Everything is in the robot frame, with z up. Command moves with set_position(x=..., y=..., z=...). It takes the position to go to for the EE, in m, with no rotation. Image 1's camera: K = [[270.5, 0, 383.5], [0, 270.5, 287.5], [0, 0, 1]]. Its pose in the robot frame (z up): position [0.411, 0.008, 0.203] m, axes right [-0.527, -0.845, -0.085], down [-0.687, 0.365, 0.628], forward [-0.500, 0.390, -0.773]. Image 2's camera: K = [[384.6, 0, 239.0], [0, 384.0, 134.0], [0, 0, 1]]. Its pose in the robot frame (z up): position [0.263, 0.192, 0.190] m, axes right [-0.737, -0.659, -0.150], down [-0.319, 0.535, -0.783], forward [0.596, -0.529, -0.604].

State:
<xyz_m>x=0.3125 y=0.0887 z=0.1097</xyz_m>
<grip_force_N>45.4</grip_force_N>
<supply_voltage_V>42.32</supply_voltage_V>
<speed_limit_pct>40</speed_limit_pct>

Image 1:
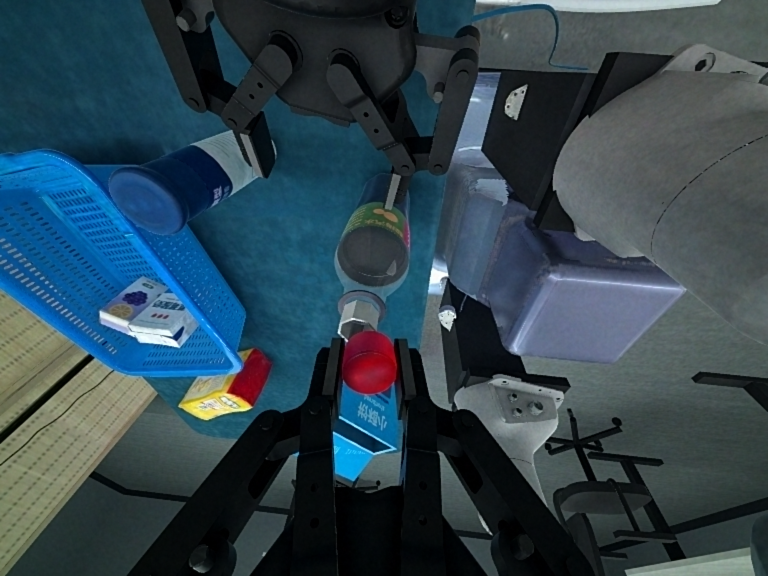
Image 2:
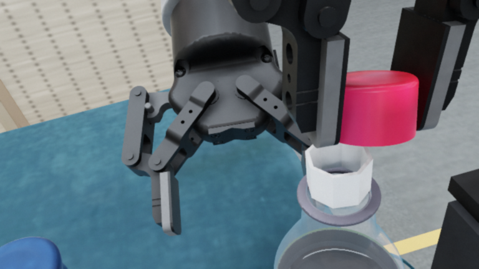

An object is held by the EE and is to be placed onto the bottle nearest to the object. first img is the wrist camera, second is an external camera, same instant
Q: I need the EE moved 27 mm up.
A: set_position(x=0.3125, y=0.0887, z=0.1367)

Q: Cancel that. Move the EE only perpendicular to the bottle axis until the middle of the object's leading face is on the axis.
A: set_position(x=0.3214, y=0.0936, z=0.1097)
